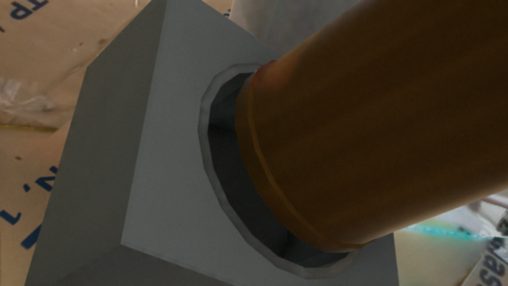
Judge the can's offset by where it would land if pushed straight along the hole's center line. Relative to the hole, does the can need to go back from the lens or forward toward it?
Forward toward the lens, 8.0 mm.
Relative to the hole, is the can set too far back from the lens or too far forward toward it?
Too far back from the lens, 8.0 mm.
